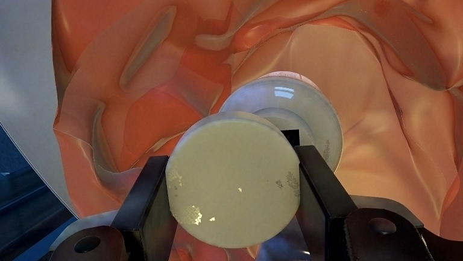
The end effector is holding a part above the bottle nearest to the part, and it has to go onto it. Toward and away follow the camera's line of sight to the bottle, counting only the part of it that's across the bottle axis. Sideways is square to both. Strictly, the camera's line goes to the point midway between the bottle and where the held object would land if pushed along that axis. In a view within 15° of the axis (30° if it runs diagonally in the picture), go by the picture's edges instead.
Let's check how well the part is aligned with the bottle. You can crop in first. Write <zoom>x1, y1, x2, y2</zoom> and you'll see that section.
<zoom>90, 21, 330, 261</zoom>
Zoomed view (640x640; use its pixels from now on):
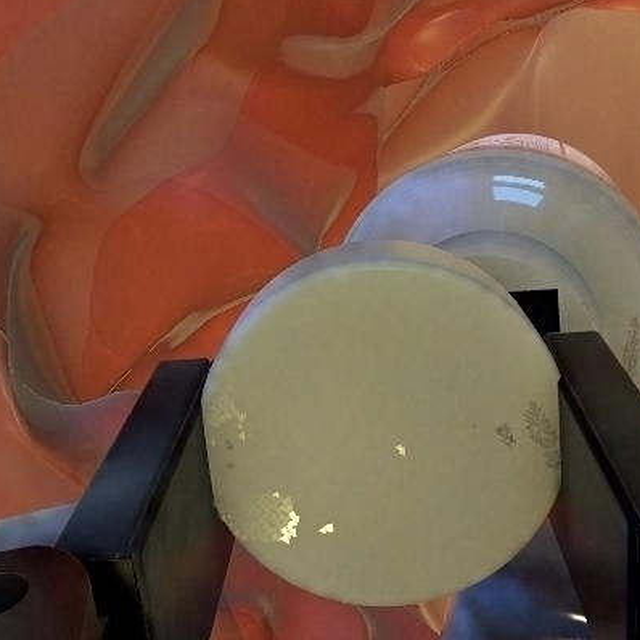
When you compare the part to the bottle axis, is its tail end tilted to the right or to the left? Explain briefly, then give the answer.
Leading end at (383,404)
10 mm back along its center line: (384,439)
If it were straight, that would be at (364,438)
The difference has a component of 18.5 px to the right
At about 9.42 px/mm, that's 18.5 / 9.42 = 2.0 mm
Its tail end leans asin(2.0 / 10) = 12° that way, so its leading end points to the left
=> right
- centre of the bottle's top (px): (482,370)
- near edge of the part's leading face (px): (442,249)
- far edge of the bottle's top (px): (439,469)
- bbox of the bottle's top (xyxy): [367, 254, 604, 479]
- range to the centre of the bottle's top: 10.9 cm
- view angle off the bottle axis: 19°
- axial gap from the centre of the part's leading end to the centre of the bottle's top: 15.0 mm
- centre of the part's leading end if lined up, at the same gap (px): (471,411)
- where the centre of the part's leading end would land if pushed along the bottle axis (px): (405,365)
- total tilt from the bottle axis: 12°
